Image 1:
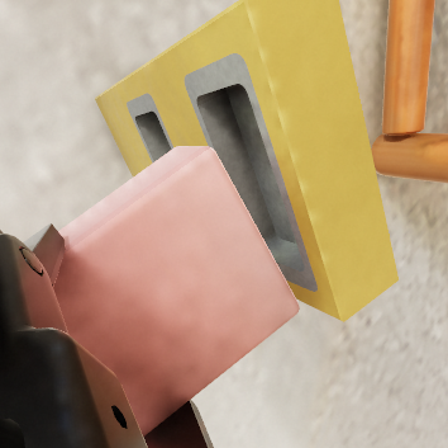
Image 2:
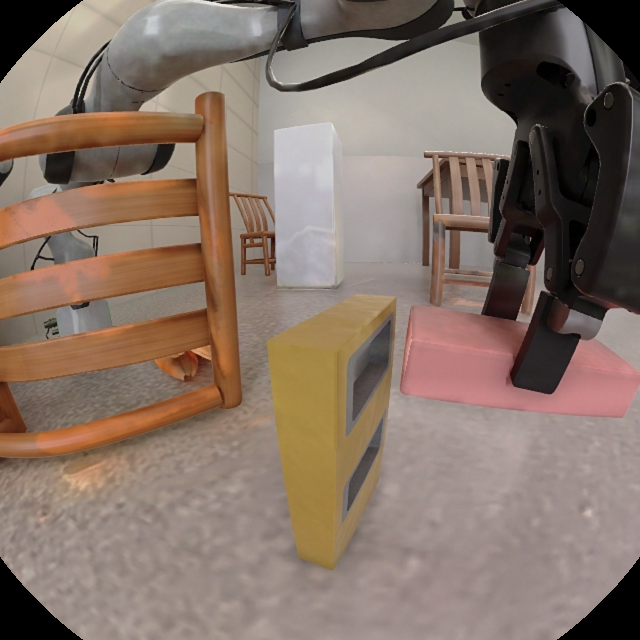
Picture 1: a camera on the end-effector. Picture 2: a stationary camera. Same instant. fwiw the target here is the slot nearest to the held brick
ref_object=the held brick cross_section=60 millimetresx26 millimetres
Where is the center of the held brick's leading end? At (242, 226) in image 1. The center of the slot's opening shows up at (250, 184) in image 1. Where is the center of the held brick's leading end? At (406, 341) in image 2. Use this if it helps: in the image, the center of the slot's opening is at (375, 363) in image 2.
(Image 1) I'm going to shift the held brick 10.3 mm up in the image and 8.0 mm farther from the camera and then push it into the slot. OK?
Not yet. Swing the held brick's back end 5° up in the image and 8° closer to the camera, pivoting on its leading end. Then make that move, and push it straight in.
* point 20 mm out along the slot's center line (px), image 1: (202, 213)
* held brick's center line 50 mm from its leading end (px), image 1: (111, 326)
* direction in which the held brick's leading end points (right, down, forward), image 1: [0.80, -0.60, 0.10]
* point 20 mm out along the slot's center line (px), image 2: (414, 369)
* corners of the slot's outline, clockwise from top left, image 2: (390, 318), (388, 365), (352, 424), (354, 361)
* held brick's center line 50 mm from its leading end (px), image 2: (500, 356)
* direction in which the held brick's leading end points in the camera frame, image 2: [-0.94, -0.15, 0.29]
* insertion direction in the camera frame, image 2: [-0.89, -0.10, 0.44]
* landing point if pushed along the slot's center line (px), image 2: (379, 338)
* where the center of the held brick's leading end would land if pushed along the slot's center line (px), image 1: (277, 205)
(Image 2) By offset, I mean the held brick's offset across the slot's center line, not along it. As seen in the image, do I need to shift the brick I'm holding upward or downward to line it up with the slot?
downward
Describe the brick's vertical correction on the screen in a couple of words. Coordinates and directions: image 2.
Move it down
